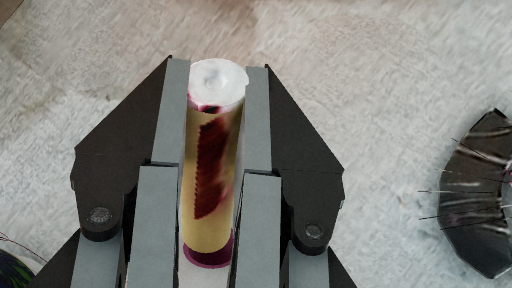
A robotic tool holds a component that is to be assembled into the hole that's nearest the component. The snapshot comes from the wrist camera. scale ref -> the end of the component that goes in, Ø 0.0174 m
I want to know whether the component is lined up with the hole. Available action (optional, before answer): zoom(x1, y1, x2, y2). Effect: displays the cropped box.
zoom(70, 18, 340, 288)
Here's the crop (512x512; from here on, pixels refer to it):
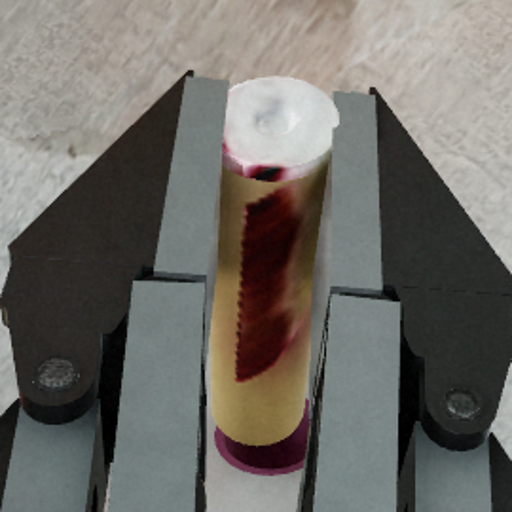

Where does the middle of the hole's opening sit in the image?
(273, 432)

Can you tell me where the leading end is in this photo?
(257, 405)

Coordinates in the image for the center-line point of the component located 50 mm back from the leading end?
(268, 223)

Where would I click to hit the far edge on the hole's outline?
(271, 398)

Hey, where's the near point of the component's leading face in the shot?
(258, 446)

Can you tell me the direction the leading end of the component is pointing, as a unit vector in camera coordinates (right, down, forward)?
[-0.10, 0.66, 0.75]

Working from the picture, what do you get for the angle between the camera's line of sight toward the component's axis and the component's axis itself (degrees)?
32°

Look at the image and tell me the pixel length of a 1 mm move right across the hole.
5.3

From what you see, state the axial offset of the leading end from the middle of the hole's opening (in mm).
8.3 mm

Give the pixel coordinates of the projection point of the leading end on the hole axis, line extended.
(271, 399)

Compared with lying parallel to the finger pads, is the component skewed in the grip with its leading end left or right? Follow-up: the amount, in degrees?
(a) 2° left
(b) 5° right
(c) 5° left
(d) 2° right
d

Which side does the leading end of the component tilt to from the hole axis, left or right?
left

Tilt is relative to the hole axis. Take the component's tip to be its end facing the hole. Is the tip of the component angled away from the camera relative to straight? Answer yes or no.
yes

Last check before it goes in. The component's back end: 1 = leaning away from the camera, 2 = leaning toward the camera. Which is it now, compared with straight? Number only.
2

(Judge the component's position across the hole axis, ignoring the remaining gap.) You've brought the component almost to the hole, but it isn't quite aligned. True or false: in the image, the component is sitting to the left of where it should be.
True

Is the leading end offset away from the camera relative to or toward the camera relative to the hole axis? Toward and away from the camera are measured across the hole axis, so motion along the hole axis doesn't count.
toward

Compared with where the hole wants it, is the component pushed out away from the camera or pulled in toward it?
Pulled in

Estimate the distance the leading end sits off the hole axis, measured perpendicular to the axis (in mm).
3.0 mm
